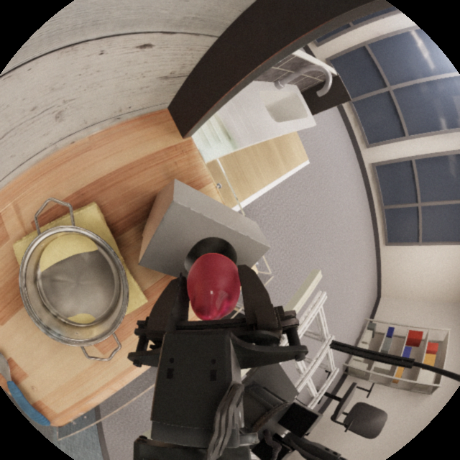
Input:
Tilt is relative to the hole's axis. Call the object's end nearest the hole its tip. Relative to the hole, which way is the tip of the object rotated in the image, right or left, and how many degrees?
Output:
Right, 11 degrees

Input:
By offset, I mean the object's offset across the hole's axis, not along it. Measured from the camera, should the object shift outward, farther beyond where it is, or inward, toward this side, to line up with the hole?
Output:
Inward

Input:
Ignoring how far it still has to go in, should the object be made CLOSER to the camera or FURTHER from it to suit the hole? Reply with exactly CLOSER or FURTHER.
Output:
CLOSER

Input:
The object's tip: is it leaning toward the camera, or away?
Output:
away

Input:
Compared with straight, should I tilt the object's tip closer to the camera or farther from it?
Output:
Closer to the camera.

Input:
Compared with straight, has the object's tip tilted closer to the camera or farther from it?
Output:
Farther from the camera.
